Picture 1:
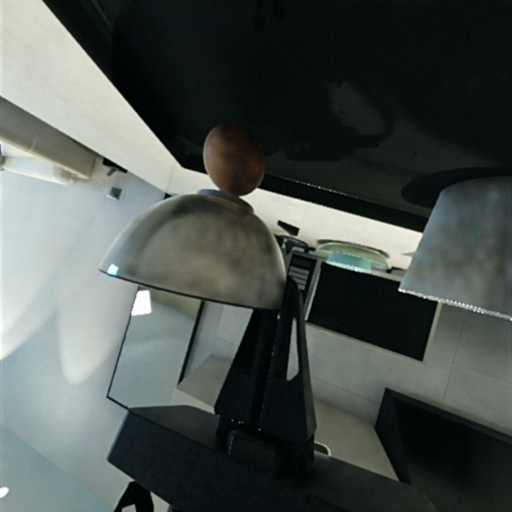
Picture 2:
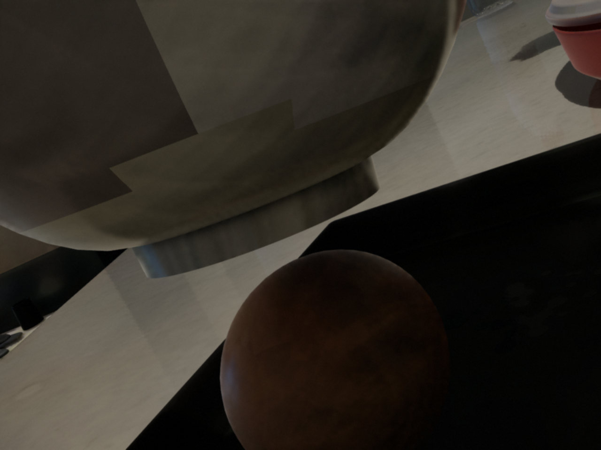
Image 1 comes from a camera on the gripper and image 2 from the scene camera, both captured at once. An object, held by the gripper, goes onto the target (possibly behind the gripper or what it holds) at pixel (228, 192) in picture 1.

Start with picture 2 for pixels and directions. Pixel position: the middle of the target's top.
(285, 274)
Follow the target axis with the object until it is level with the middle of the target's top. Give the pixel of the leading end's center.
(287, 274)
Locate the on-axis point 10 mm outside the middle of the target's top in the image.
(261, 228)
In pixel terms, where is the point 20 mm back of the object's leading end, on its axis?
(223, 125)
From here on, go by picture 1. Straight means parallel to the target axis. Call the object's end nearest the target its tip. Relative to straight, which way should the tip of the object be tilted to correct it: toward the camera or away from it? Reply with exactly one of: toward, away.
toward
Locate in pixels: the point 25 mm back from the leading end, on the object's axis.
(216, 236)
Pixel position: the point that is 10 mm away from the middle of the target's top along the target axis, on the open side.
(224, 205)
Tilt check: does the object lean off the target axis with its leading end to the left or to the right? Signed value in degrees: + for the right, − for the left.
0
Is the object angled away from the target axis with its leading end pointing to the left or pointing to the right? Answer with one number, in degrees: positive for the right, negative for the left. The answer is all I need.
0
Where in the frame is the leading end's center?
(225, 205)
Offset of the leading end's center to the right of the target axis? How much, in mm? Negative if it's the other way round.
1
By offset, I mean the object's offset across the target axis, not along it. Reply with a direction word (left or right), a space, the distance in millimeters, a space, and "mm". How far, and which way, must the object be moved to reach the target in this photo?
left 1 mm
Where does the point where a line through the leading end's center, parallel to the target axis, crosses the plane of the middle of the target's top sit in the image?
(229, 192)
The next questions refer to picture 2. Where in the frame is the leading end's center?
(263, 228)
